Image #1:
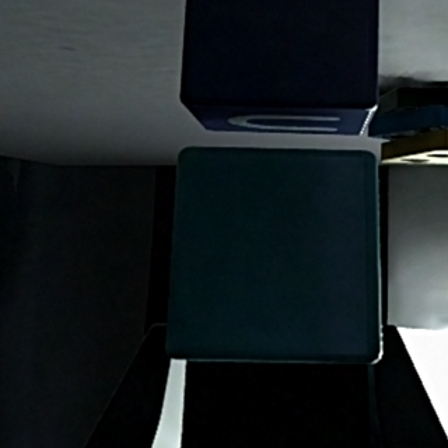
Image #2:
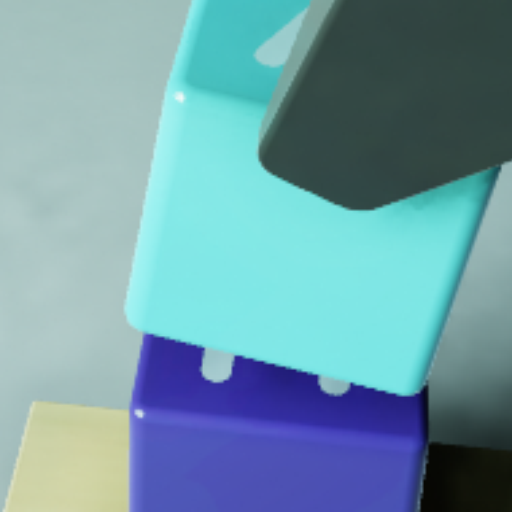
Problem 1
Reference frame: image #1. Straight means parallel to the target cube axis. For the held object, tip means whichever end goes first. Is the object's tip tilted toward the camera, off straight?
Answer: No.
